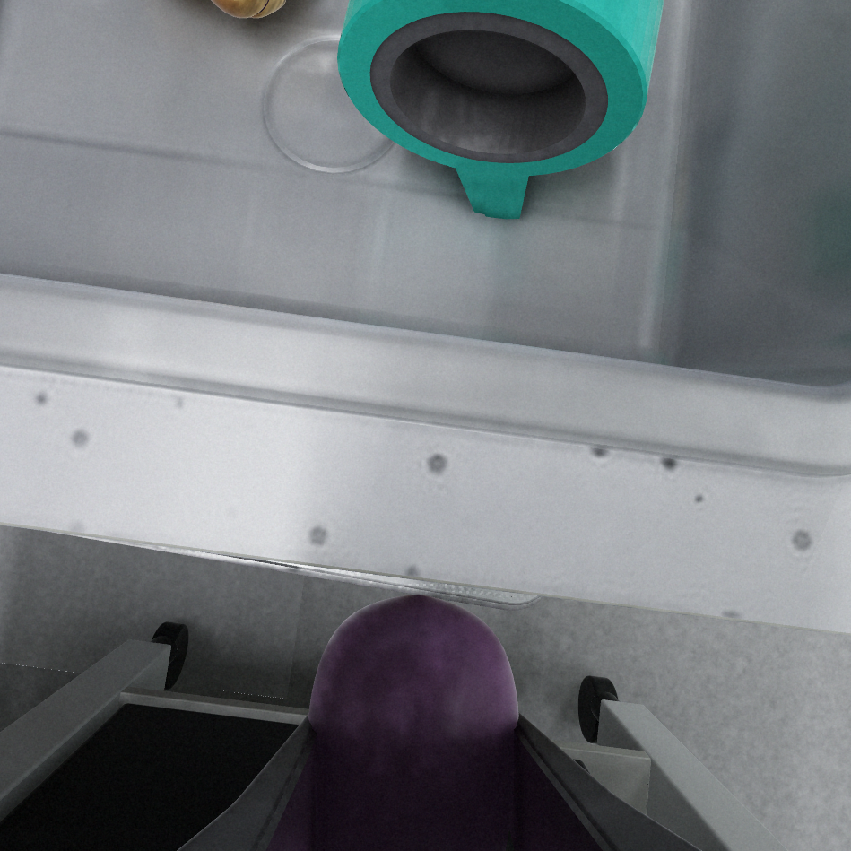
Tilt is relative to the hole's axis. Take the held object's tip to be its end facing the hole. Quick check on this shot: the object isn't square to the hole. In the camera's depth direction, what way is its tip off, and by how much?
Away from the camera, 2°

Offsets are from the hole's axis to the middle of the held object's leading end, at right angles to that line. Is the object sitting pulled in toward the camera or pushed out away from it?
Pushed out away from the camera, 2 mm.

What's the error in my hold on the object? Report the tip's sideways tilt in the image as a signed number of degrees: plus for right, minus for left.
-9°

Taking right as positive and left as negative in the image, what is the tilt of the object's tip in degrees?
-9°

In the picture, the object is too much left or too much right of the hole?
Too much right
